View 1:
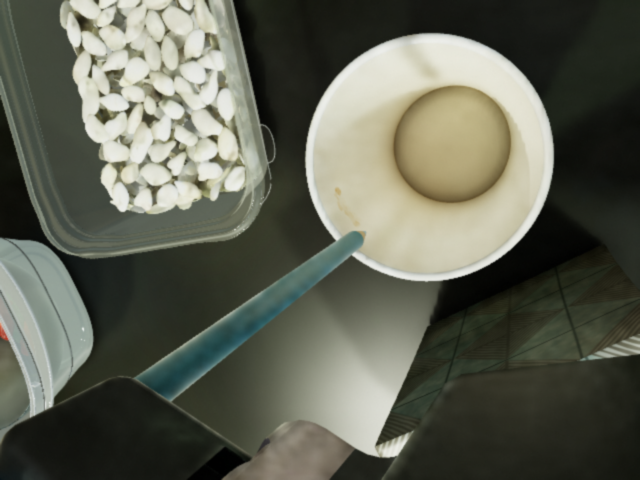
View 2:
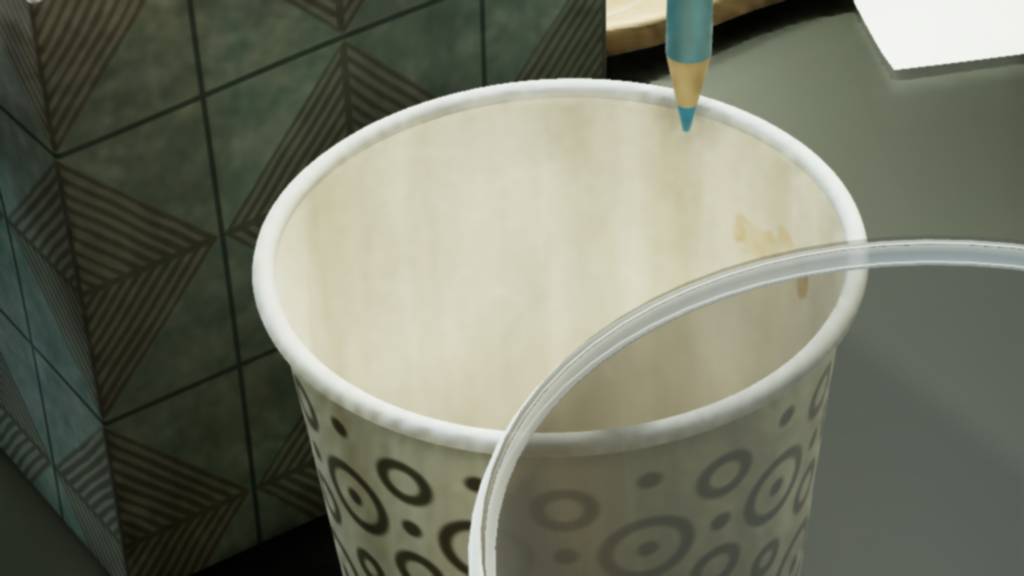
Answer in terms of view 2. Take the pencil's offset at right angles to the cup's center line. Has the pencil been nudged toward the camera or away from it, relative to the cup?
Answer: Away from it
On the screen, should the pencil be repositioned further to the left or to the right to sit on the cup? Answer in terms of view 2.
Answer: It should be repositioned further to the left.
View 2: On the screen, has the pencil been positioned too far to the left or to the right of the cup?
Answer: It has been positioned too far to the right.
